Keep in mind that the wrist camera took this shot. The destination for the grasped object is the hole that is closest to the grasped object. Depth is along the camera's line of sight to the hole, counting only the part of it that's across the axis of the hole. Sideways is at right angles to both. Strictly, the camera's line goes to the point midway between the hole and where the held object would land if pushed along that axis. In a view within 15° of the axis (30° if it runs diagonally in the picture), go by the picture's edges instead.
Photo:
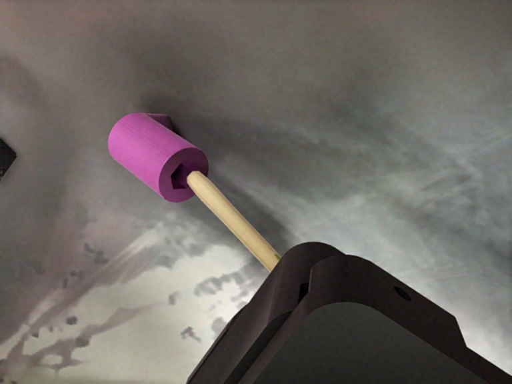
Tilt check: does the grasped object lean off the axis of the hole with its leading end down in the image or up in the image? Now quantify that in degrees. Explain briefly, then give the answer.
Leading end at [190, 174]
30 mm back along its center line: [241, 228]
If it were straight, that would be at [243, 211]
The difference has a component of 14.8 px down in the image
At about 3.02 px/mm, that's 14.8 / 3.02 = 4.9 mm
Its tail end leans asin(4.9 / 30) = 9° that way, so its leading end points up in the image
=> 9° up
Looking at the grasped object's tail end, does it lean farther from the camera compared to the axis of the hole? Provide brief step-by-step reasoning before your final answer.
If it were straight, the grasped object would be seen about 44° from end-on
It's seen about 55° from end-on
Its tail end leans 55 - 44 = 11° farther from the camera, so its leading end points closer to the camera
=> Yes
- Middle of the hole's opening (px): [184, 175]
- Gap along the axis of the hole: 1.5 mm
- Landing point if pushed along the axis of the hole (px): [188, 173]
